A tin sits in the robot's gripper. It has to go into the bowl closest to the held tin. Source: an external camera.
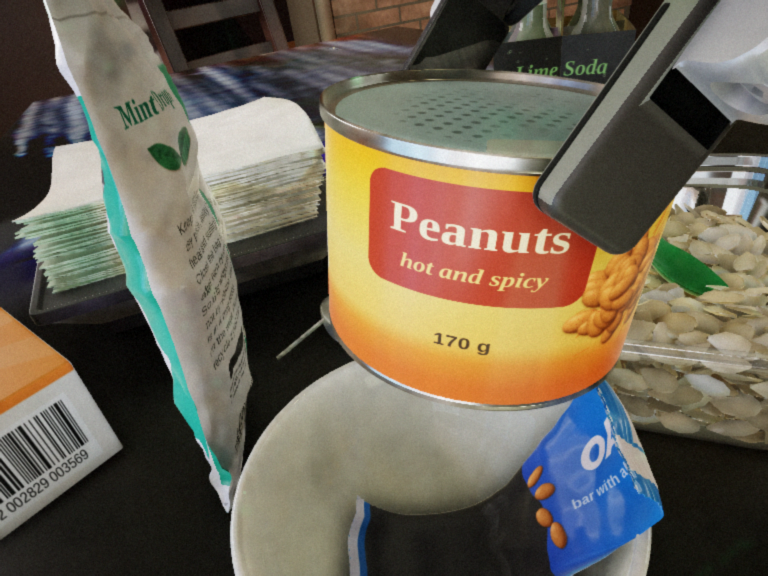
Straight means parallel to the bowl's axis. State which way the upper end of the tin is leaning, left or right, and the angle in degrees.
Right, 10 degrees
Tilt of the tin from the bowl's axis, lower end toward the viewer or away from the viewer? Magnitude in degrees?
2° toward
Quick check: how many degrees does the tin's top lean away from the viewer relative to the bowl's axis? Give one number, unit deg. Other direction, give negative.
2
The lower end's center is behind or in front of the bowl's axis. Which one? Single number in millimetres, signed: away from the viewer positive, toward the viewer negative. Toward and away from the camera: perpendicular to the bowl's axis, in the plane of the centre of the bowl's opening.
29.6
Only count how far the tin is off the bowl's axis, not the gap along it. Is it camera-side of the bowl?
No.
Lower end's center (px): (471, 308)
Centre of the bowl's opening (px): (429, 471)
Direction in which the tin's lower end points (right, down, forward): [-0.04, 0.85, 0.53]
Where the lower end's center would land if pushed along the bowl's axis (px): (475, 393)
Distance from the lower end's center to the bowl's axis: 33.8 mm
